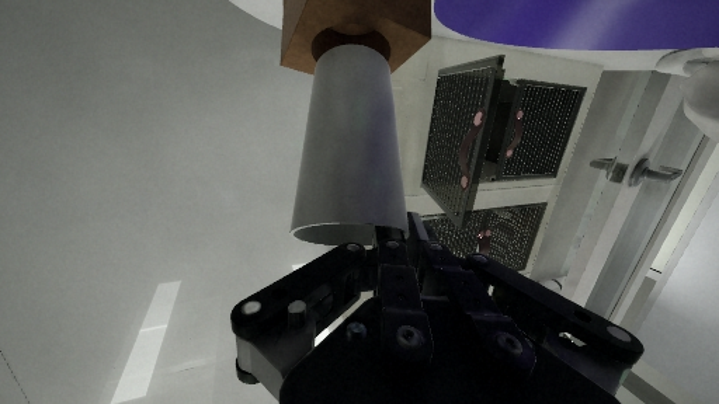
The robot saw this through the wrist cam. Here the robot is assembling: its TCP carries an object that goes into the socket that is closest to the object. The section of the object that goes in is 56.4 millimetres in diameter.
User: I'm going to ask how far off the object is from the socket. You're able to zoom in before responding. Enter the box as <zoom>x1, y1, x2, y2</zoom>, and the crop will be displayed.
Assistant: <zoom>160, 0, 490, 330</zoom>
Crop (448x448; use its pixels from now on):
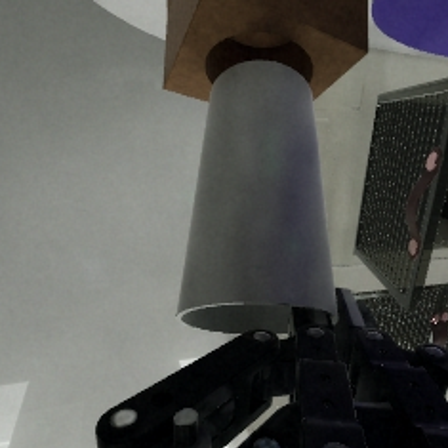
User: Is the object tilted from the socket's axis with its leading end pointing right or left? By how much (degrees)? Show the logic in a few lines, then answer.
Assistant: Leading end at [261, 104]
50 mm back along its center line: [260, 190]
If it were straight, that would be at [258, 199]
The difference has a component of 0.8 px right
At about 2.09 px/mm, that's 0.8 / 2.09 = 0.4 mm
Its tail end leans asin(0.4 / 50) = 0° that way
Answer: 0°
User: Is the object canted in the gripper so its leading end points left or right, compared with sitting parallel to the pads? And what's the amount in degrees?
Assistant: left, 3°
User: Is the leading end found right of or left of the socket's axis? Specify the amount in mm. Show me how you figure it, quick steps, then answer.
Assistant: Leading end at [261, 104], socket at [259, 72]
Gap along the axis ≈ 21.8 mm
Pushed straight in, it lands at [262, 64]
Its miss has a component of 3.1 px right
Scale that way ≈ 1.91 px/mm
Offset = 3.1 / 1.91 = 1.6 mm
Answer: right, 1.6 mm
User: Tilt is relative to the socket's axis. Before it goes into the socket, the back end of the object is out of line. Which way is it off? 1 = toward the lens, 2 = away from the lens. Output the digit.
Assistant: 1
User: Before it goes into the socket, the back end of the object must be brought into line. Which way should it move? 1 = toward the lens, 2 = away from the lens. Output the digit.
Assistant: 2
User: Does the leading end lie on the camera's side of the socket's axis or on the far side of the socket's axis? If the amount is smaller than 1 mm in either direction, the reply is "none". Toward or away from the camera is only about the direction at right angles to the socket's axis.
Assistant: camera's side
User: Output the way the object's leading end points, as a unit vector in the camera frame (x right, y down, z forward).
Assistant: [0.01, -0.95, 0.32]
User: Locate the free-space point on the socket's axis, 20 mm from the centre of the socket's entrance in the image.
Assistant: [258, 108]
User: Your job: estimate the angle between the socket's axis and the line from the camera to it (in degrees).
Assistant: 55°
